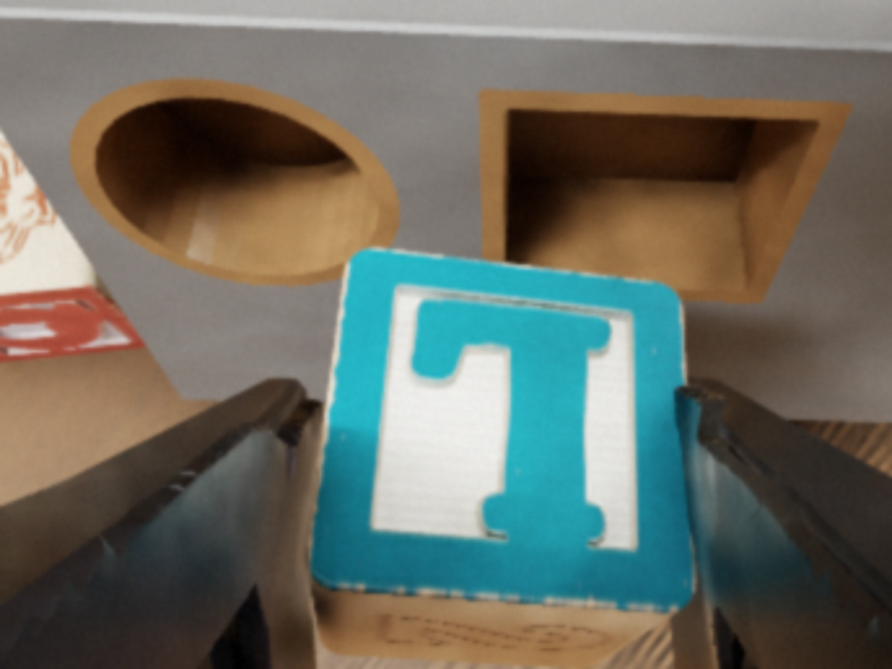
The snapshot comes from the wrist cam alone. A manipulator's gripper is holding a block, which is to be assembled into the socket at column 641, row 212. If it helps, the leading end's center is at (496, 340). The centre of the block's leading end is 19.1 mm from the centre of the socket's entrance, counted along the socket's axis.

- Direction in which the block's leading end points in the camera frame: [0.03, -0.90, 0.43]
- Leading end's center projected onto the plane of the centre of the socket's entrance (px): (503, 194)
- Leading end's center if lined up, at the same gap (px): (647, 356)
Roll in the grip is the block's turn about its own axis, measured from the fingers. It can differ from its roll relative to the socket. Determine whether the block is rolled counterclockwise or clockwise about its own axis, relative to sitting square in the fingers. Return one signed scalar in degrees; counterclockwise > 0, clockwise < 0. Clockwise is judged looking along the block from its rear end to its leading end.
-9
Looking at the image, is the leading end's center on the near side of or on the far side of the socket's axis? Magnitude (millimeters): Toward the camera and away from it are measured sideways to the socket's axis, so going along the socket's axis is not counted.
Near side, 3 mm
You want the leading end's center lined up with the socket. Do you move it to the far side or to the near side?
Far side
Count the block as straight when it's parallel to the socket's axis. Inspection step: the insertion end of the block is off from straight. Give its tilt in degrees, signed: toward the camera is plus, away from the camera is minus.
2°
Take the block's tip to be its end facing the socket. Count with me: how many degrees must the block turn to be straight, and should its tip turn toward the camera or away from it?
2 degrees, away from the camera.
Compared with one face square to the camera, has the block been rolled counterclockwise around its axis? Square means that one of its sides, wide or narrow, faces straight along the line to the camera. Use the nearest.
No
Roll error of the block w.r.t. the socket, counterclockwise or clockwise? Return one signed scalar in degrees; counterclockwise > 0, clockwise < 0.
-8
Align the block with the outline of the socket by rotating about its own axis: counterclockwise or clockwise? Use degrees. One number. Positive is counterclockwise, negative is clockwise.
+8
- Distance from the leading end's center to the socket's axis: 16 mm
